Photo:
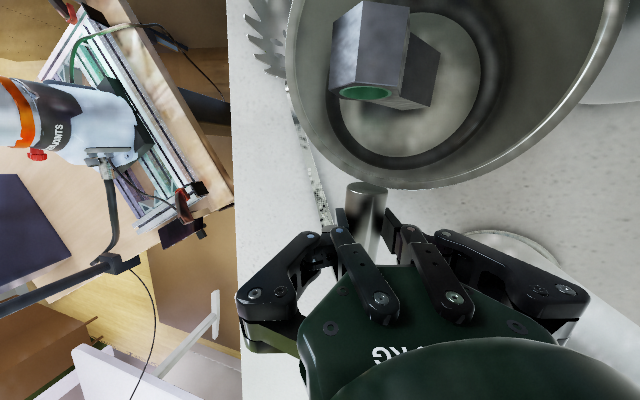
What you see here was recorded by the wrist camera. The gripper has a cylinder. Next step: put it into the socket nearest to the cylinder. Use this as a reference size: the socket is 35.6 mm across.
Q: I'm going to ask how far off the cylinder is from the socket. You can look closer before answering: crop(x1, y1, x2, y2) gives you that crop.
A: crop(190, 30, 470, 310)
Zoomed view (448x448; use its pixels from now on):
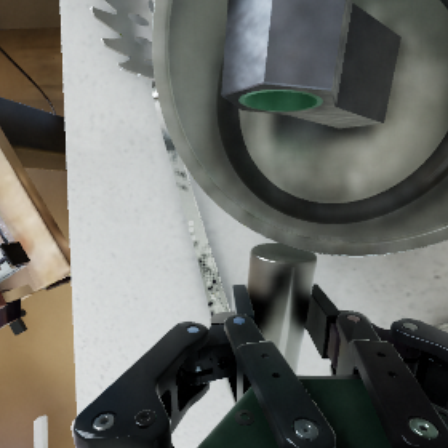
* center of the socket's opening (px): [279, 102]
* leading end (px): [283, 251]
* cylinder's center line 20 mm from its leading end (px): [278, 289]
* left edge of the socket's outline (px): [244, 101]
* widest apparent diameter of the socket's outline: 73 px
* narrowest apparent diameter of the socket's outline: 19 px
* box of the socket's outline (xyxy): [243, 91, 317, 110]
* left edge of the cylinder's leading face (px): [250, 248]
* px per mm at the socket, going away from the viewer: 0.5
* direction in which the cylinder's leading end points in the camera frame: [0.04, -0.93, -0.37]
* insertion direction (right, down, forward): [0.07, -0.96, -0.26]
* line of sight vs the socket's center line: 76.4°
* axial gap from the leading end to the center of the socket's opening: 70 mm
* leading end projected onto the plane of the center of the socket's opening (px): [305, 87]
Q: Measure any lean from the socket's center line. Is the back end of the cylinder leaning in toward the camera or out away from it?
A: away
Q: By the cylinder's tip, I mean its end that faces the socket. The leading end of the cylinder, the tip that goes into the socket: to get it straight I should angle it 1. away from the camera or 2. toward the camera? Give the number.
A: 1
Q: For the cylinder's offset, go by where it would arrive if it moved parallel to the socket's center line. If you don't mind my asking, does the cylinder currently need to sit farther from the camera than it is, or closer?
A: farther
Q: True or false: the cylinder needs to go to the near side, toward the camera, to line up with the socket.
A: False
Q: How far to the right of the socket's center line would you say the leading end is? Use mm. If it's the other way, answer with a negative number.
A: 11
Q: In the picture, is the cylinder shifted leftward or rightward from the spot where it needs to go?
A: It's shifted rightward.
